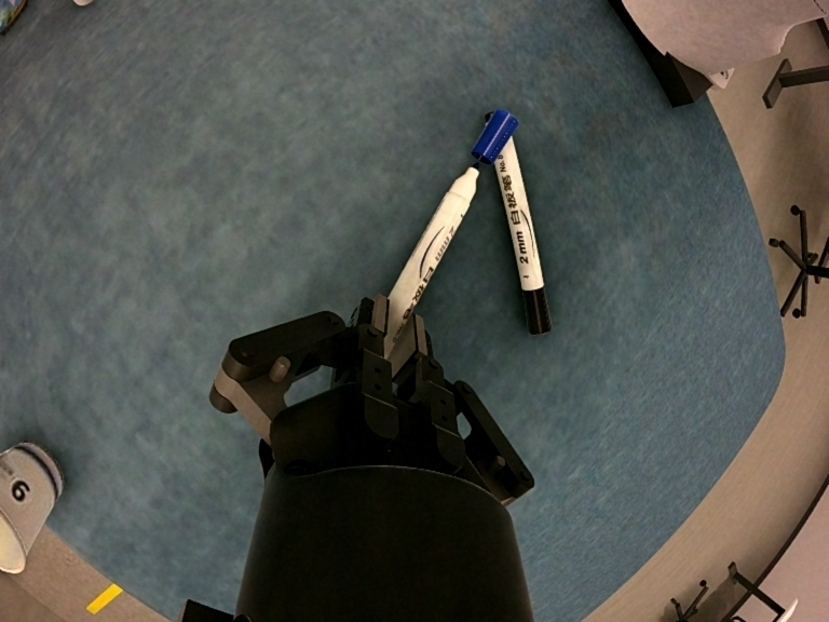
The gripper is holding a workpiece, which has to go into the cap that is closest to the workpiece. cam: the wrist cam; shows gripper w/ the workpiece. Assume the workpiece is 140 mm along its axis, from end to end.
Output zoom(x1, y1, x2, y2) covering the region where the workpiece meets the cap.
zoom(410, 120, 520, 230)
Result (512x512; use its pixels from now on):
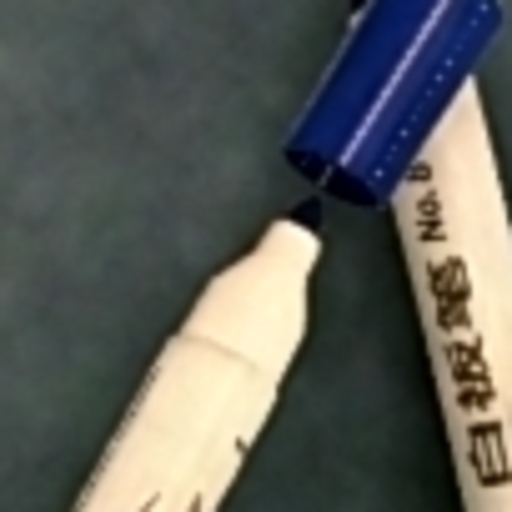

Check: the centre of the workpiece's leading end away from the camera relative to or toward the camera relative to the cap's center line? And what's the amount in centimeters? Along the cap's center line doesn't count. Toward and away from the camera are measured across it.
Unclear from this view: probably between 0.1 cm toward and 1.0 cm away. A closer look or another angle would help.

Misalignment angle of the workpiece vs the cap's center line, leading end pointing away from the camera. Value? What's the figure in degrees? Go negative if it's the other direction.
12

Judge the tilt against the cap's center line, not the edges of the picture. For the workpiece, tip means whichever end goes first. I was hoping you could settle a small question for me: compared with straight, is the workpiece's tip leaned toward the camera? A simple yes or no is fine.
No

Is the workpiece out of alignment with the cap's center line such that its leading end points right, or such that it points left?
Left

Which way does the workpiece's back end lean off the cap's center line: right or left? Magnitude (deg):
Right, 2°

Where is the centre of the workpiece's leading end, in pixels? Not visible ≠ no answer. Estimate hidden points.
(316, 200)

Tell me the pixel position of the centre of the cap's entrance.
(332, 178)

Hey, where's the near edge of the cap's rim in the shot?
(339, 167)

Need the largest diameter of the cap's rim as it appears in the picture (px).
105 px

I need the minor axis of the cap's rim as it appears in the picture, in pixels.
27 px

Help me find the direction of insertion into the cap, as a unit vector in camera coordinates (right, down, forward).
[0.51, -0.85, -0.15]

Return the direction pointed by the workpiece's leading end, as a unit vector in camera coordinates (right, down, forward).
[0.48, -0.88, 0.06]

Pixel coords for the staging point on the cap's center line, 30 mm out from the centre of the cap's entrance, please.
(209, 379)

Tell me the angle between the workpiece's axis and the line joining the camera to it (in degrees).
64°

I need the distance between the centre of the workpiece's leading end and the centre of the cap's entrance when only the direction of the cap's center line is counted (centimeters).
0.3 cm

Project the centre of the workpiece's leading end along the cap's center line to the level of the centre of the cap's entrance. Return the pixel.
(328, 180)

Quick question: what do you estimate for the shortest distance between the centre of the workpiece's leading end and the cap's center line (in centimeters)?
0.2 cm
